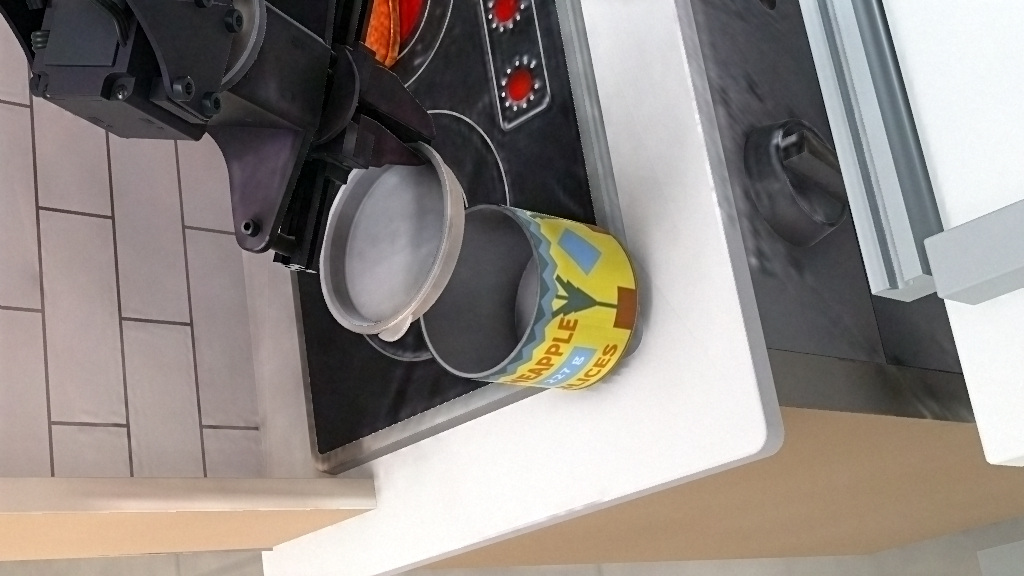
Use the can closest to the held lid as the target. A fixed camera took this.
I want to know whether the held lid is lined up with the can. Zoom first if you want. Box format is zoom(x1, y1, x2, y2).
zoom(280, 70, 680, 470)
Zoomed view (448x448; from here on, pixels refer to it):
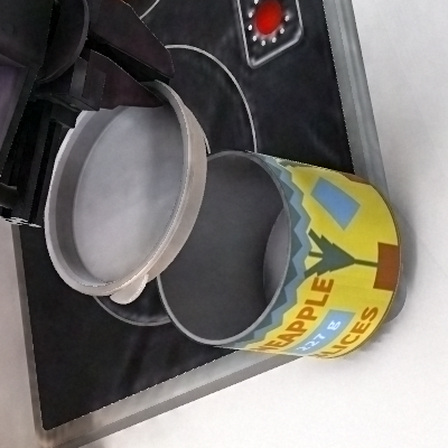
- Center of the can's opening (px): (220, 247)
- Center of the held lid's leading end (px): (139, 193)
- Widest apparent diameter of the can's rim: 186 px
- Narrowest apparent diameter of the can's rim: 126 px
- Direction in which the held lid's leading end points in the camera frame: [0.71, 0.23, 0.66]
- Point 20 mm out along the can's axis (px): (173, 239)
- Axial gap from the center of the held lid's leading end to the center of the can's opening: 49 mm
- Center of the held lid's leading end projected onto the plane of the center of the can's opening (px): (257, 215)

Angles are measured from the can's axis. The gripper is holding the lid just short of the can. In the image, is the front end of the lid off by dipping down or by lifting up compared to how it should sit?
down

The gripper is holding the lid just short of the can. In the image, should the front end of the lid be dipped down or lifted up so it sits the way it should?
up

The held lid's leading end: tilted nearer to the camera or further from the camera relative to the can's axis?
Nearer

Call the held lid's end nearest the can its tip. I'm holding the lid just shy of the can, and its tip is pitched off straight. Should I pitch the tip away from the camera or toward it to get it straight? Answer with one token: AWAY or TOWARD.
AWAY

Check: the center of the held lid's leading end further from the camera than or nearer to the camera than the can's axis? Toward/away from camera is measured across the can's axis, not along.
Nearer
